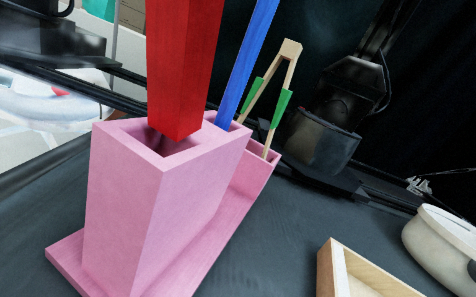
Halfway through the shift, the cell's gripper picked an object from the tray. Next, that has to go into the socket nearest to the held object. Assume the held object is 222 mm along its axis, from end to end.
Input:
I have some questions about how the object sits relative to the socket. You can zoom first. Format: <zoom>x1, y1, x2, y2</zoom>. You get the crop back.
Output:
<zoom>80, 0, 270, 190</zoom>
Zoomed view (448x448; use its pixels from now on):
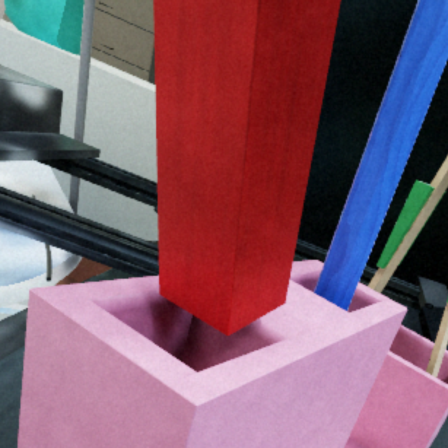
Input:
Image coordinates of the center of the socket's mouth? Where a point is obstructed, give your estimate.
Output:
[198, 321]
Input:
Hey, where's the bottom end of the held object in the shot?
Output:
[225, 299]
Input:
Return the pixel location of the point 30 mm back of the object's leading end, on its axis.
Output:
[241, 114]
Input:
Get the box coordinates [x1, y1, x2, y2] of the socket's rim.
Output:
[94, 286, 284, 369]
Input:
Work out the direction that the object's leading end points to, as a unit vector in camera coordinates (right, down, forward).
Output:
[-0.27, 0.76, 0.59]
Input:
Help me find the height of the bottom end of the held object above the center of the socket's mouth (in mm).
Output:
4.6 mm
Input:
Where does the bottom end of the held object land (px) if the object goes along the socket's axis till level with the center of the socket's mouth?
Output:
[219, 322]
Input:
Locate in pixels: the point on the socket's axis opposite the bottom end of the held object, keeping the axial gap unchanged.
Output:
[204, 297]
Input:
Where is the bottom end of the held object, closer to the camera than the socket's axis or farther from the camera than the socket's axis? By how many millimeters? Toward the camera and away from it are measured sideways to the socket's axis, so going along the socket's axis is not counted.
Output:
Farther, 1.4 mm
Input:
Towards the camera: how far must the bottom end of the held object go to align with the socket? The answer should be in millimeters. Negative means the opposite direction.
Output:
+1.4
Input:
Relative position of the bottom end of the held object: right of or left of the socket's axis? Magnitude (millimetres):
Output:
Right, 3.4 mm
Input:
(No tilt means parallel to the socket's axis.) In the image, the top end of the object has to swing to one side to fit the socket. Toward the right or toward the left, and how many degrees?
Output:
Toward the right, 8°
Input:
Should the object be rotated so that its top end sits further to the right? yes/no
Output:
yes
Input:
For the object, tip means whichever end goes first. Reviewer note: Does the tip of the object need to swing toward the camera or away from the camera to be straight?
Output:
The tip needs to swing 11° toward the camera.
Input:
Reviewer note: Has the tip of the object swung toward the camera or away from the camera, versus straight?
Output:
The tip has swung 11° away from the camera.
